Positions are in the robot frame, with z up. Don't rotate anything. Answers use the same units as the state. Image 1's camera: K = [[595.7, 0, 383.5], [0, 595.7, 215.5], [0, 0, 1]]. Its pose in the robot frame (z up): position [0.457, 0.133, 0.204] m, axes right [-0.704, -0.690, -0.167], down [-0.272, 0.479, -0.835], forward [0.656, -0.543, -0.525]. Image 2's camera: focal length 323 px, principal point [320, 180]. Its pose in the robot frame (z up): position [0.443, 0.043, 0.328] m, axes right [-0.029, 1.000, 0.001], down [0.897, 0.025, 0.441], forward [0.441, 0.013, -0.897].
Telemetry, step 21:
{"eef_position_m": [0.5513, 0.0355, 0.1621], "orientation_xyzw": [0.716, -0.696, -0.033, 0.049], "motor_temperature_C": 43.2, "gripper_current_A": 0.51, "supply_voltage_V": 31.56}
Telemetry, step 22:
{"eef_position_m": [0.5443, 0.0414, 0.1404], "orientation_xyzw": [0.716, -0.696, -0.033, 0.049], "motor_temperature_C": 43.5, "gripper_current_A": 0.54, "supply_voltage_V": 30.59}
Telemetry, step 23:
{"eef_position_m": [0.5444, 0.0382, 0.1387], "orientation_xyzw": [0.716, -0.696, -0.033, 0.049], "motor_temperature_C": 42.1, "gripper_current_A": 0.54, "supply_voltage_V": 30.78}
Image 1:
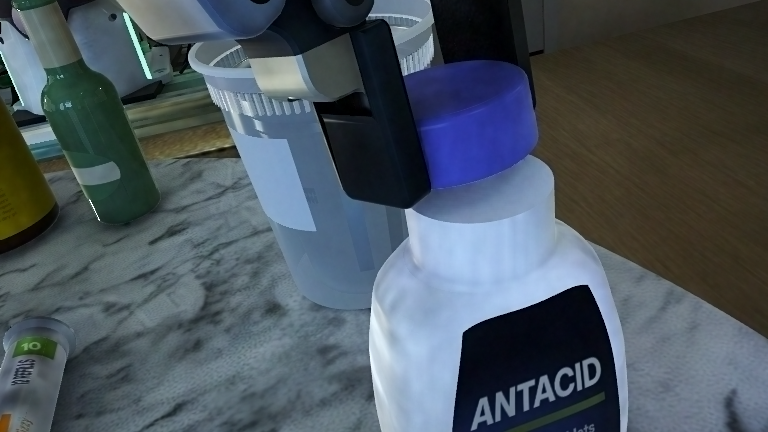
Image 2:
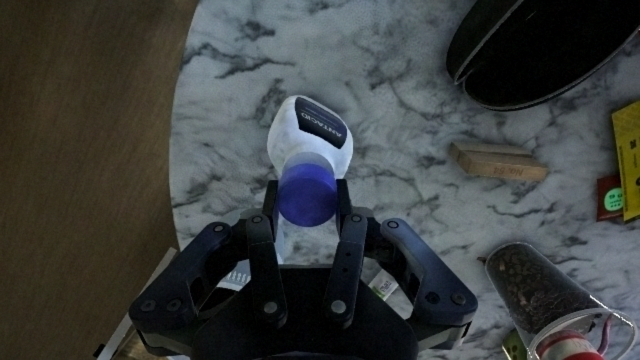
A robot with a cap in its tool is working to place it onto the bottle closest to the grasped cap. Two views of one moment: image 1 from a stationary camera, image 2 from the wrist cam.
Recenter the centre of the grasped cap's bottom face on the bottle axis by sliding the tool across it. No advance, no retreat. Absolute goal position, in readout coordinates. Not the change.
[0.5383, 0.0379, 0.1387]
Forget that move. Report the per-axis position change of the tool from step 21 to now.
[-0.0069, 0.0027, -0.0234]
